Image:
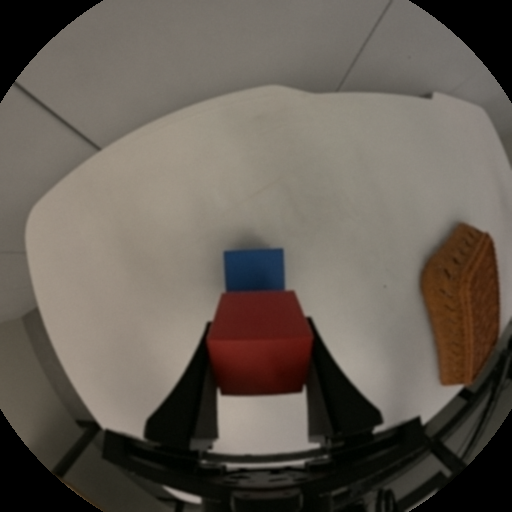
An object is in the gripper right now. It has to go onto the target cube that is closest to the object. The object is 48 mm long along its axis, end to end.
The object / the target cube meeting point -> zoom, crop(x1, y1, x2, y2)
crop(150, 170, 350, 370)
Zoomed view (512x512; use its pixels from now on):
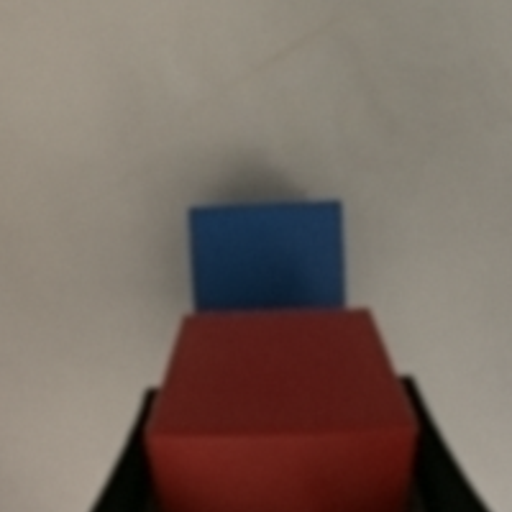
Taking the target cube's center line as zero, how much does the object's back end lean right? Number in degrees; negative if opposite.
-3
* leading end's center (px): (279, 384)
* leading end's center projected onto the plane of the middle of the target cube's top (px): (273, 360)
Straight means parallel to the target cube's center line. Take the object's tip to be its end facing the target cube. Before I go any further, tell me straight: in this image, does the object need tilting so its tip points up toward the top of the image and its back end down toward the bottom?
No
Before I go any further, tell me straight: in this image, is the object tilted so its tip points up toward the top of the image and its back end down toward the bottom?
Yes
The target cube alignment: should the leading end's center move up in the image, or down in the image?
up
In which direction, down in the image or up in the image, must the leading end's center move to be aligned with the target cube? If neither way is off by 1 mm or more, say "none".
up
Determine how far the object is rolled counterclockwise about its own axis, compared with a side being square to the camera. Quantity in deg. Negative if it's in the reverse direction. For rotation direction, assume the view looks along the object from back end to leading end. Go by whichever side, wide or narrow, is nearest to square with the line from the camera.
0
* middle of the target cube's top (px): (269, 281)
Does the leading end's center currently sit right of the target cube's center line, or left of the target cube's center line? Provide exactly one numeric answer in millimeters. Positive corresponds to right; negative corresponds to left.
1.3
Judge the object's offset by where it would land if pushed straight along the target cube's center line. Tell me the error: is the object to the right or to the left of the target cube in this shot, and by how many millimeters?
To the right, 1.3 millimeters
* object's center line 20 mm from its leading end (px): (280, 431)
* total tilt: 17°
